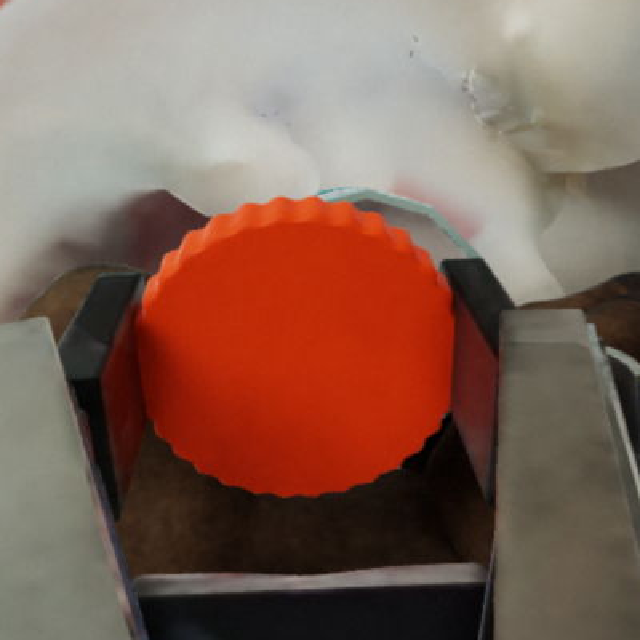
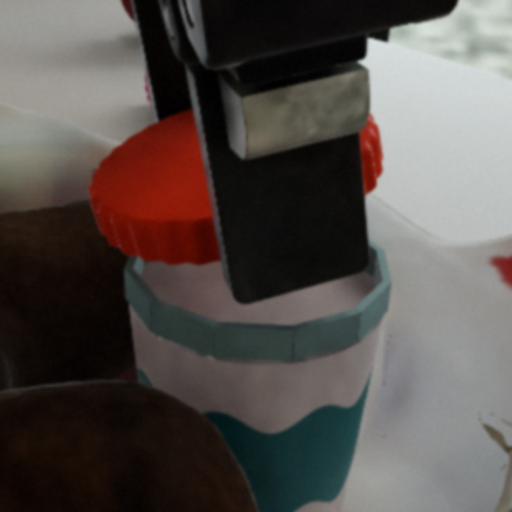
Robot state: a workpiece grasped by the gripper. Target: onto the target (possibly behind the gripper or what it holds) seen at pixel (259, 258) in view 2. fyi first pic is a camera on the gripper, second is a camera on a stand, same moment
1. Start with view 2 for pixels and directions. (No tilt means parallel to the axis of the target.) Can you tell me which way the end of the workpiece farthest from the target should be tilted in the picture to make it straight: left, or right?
Right

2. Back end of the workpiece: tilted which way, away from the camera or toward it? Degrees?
Toward the camera, 4.3°

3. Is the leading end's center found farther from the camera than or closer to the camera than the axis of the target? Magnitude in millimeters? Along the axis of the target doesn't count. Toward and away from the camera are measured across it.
Farther, 11.1 mm

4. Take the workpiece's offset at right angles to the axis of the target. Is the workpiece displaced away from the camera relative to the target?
Yes
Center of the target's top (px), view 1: [364, 324]
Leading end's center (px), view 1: [297, 344]
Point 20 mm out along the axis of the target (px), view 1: [377, 358]
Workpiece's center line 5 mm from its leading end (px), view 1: [298, 360]
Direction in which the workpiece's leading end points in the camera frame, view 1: [-0.02, -0.45, 0.89]
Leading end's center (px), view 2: [240, 186]
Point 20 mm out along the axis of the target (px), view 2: [264, 149]
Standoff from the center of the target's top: 8.7 mm
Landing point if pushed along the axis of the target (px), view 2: [239, 230]
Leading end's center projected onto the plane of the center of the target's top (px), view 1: [296, 330]
